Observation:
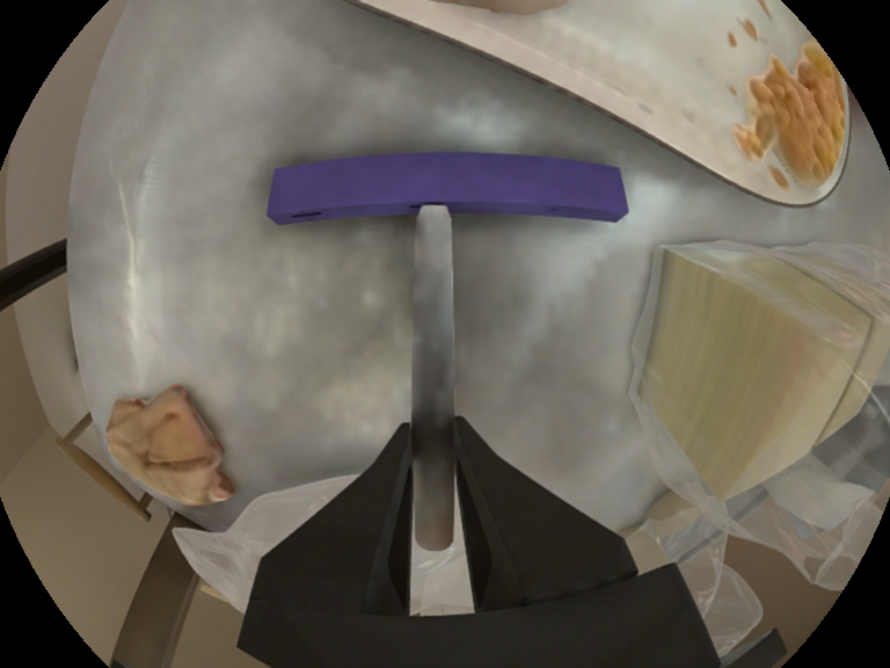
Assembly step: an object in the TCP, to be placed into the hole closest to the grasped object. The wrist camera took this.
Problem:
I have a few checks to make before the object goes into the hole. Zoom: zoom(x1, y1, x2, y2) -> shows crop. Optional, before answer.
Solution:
zoom(370, 170, 510, 310)
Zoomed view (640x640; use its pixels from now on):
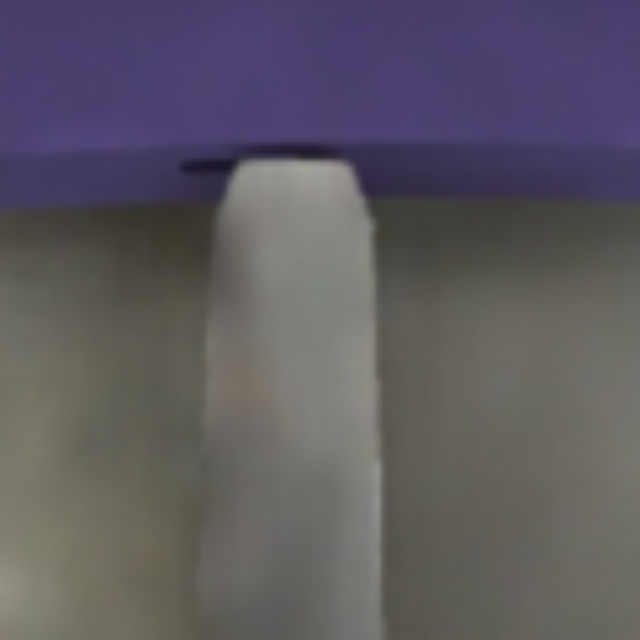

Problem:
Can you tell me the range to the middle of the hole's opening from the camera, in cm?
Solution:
11.0 cm

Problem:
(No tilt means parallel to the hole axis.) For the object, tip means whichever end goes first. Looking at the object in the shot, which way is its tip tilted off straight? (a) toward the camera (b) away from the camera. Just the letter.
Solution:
a

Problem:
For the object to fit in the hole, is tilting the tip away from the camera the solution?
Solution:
Yes

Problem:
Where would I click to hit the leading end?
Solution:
x=293, y=161

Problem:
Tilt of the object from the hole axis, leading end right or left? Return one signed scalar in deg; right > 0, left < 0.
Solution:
1

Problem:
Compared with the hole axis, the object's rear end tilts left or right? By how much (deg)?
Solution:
1 degree left

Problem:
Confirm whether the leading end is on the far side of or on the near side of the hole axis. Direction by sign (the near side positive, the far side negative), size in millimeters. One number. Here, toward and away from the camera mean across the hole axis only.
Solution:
3.3

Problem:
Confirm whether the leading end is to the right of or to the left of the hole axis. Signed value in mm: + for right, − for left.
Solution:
2.1

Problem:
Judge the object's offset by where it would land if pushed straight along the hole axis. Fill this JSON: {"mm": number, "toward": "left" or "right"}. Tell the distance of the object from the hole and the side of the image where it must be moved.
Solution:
{"mm": 2.1, "toward": "left"}

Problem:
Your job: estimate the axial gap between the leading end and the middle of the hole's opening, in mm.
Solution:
1.4

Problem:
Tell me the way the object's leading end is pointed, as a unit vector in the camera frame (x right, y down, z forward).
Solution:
[0.01, -0.98, -0.19]

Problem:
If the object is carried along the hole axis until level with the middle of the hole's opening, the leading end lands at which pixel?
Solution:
x=293, y=144

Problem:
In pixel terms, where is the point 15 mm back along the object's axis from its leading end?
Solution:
x=291, y=374

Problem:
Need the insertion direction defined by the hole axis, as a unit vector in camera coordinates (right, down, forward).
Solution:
[-0.02, -1.00, 0.06]
